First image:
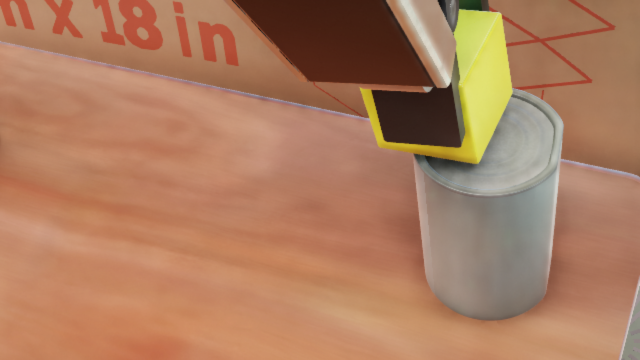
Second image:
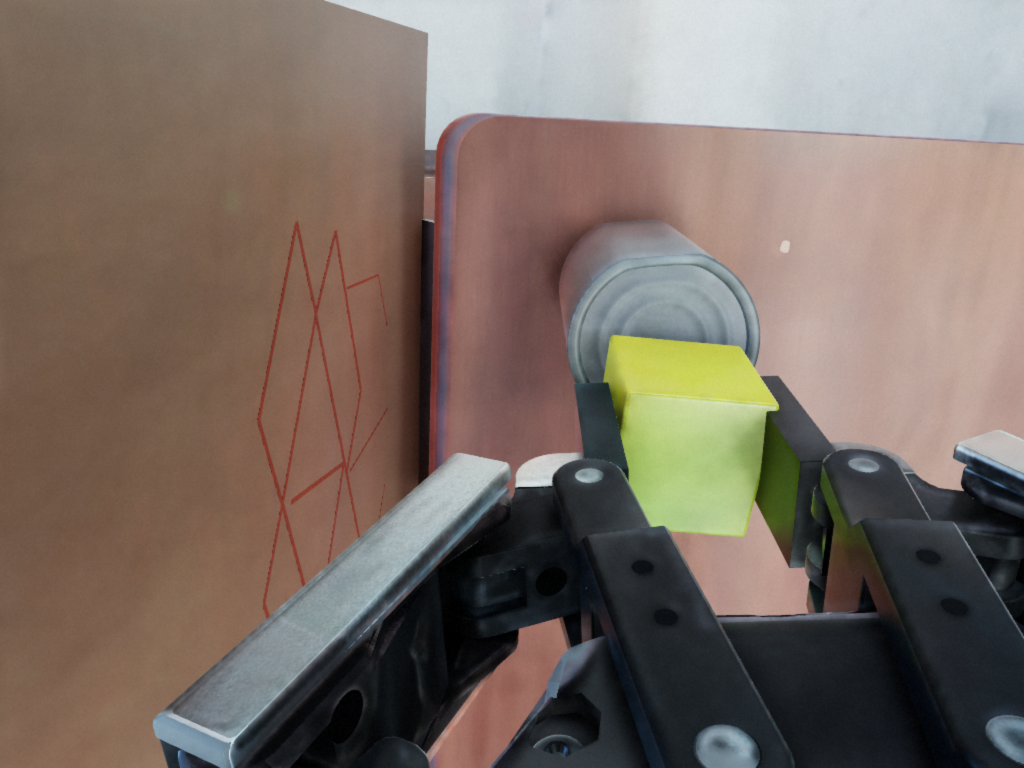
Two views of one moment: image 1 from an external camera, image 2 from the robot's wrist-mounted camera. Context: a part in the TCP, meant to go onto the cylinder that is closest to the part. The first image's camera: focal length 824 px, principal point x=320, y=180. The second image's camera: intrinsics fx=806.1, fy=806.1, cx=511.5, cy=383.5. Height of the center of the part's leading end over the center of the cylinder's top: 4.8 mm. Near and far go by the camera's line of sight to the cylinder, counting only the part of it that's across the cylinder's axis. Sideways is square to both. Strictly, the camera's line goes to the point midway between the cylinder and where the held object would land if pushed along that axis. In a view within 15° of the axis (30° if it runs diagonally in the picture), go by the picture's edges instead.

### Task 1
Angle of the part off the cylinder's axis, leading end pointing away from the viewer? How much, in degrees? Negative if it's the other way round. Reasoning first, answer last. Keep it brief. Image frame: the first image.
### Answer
If it were straight, the part would be seen about 45° from end-on
It's seen about 47° from end-on
Its tail end leans 47 - 45 = 2° away from the viewer, so its leading end points toward the viewer
So: -2
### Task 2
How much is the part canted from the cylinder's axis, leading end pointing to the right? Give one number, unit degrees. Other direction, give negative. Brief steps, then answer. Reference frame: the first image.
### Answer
Leading end at x=445, y=120
10 mm back along its center line: x=439, y=94
If it were straight, that would be at x=444, y=94
The difference has a component of 4.5 px to the left
At about 3.68 px/mm, that's 4.5 / 3.68 = 1.2 mm
Its tail end leans asin(1.2 / 10) = 7° that way, so its leading end points to the right
So: 7
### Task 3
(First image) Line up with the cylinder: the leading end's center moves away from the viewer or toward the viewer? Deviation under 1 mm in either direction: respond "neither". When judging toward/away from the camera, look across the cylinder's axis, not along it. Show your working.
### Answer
The first image: leading end at x=445, y=120, cylinder at x=488, y=139
The second image: leading end at x=663, y=401, cylinder at x=663, y=343
Let g be the gap along the axis, d the offset away from the first image's camera, and s the offset to the right in the first image
s ≈ -11.7 mm
In the first image it looks 5.4 mm out along the axis: 0.69 g + 0.72 d + 0.03 s = 5.4
In the second image it looks -6.3 mm across the axis (right is positive): -0.96 d + 0.27 s = -6.3
Solving: g = 4.9 mm, d = 3.3 mm
So: Toward
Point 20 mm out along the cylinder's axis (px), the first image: x=487, y=86
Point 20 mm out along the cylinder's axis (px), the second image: x=678, y=370
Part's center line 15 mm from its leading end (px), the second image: x=676, y=434
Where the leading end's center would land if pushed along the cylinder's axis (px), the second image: x=660, y=394
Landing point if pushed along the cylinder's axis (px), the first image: x=446, y=132
